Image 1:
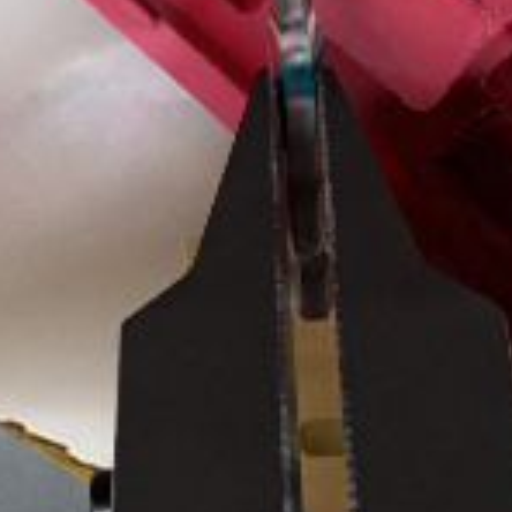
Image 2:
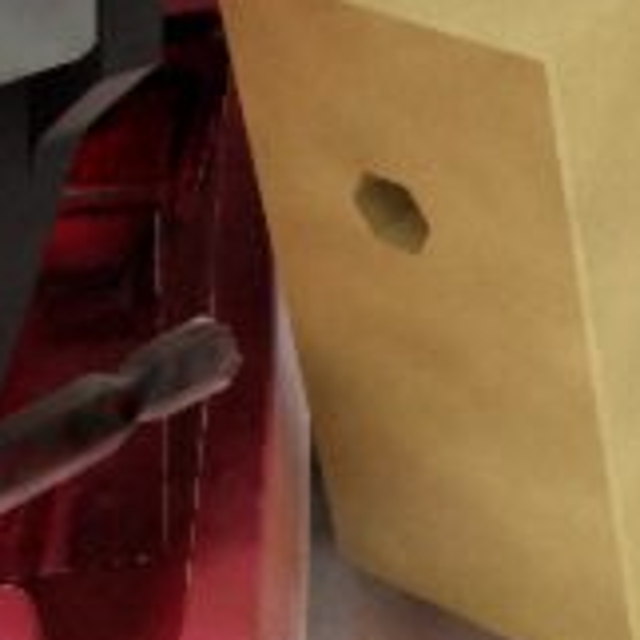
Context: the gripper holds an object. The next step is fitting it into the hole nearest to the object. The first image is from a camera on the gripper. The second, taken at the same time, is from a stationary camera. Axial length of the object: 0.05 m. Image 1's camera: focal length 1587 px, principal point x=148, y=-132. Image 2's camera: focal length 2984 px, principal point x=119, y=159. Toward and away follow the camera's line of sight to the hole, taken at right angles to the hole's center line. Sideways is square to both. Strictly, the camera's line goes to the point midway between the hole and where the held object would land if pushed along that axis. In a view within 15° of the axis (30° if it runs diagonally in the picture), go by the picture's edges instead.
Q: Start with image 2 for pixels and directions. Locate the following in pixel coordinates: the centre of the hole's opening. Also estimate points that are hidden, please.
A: x=391, y=214

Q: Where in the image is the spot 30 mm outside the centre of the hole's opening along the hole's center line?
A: x=98, y=455

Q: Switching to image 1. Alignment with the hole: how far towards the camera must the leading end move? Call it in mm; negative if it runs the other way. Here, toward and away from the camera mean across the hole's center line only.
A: -0.5

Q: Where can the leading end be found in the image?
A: x=314, y=307

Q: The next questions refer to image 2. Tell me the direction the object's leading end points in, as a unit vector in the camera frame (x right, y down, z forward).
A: [0.72, -0.31, 0.62]

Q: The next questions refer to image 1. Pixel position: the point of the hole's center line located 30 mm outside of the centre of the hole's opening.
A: x=306, y=209

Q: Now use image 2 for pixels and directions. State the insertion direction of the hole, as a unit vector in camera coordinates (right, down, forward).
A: [0.68, -0.51, 0.52]

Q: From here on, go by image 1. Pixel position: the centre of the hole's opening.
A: x=324, y=437

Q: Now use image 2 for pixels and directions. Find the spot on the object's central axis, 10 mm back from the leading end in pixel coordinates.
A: x=112, y=402

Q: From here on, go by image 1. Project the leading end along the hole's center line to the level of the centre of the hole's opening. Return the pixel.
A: x=325, y=440

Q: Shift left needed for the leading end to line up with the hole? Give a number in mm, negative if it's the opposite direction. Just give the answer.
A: 0.0

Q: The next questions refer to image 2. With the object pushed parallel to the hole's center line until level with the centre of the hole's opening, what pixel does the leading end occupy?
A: x=390, y=208

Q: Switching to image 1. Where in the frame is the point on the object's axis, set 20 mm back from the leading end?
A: x=306, y=174

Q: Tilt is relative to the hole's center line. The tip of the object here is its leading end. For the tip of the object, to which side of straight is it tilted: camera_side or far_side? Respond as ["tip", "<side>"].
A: ["tip", "far_side"]

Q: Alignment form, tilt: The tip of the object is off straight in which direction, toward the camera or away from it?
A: The tip is off straight by 13° away from the camera.

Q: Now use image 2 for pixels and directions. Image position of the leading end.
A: x=219, y=348

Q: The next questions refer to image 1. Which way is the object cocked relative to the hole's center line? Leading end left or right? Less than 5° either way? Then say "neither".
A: neither

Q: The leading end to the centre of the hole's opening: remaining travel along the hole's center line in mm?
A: 18.0 mm

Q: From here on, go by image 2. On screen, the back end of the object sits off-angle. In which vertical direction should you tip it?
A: Down

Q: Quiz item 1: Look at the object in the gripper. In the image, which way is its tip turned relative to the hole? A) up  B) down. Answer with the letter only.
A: B
